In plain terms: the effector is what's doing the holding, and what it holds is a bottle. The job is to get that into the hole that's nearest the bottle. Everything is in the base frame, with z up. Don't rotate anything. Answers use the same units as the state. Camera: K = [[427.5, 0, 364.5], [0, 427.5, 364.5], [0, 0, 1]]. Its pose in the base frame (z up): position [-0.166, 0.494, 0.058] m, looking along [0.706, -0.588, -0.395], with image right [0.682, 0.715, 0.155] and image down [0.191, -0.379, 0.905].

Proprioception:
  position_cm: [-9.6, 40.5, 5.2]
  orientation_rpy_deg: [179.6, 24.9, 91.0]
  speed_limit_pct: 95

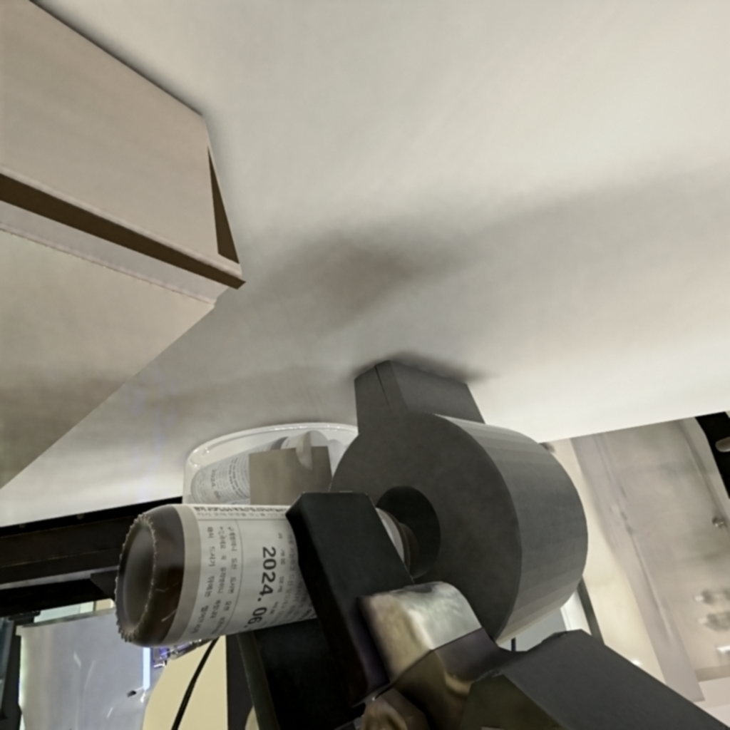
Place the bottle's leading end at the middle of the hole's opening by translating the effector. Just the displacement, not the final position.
[0.3, 0.1, -0.5]
